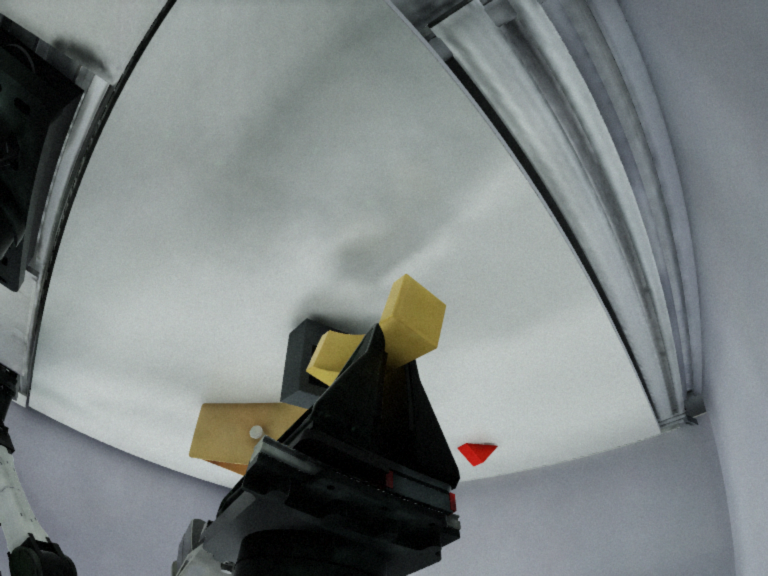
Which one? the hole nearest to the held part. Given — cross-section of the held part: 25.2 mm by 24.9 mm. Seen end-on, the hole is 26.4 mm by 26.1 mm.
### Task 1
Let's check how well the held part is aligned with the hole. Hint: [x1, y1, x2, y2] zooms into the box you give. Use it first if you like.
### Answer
[230, 230, 450, 450]
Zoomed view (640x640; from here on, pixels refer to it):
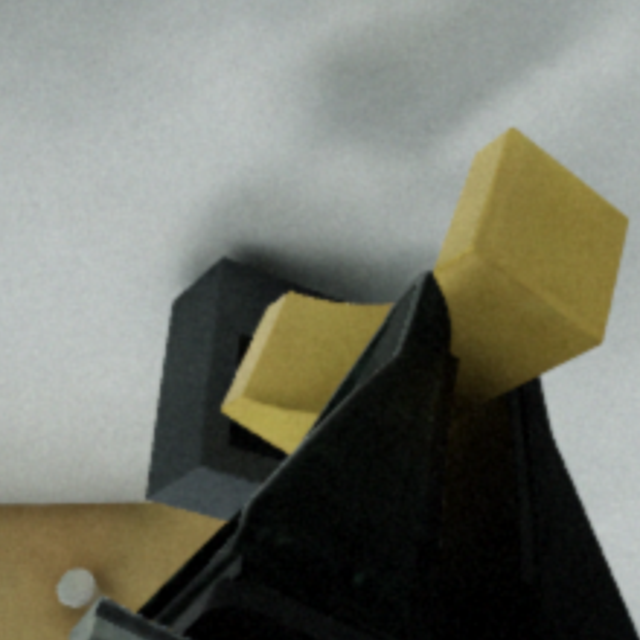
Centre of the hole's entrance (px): (287,404)
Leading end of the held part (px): (296,392)
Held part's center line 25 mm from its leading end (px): (367,349)
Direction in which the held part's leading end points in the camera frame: [-0.59, 0.44, 0.67]
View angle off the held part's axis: 35°
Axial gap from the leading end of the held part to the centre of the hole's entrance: 25.8 mm
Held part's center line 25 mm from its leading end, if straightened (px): (368,345)
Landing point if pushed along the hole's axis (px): (233,432)
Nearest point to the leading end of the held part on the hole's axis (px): (352,363)
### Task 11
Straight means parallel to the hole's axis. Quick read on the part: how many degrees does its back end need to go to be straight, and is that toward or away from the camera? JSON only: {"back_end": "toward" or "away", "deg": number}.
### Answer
{"back_end": "away", "deg": 2}
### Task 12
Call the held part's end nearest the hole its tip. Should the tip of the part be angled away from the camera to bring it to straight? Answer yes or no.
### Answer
no
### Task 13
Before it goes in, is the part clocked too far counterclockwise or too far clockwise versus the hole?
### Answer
clockwise
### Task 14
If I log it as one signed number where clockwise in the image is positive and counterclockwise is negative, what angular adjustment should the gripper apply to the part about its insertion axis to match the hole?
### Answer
-17°
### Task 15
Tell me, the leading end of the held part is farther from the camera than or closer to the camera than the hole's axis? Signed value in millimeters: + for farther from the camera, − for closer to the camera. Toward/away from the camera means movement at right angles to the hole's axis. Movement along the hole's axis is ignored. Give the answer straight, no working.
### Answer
-15.8
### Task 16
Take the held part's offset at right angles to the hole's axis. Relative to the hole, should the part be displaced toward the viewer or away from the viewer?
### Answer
Away from the viewer
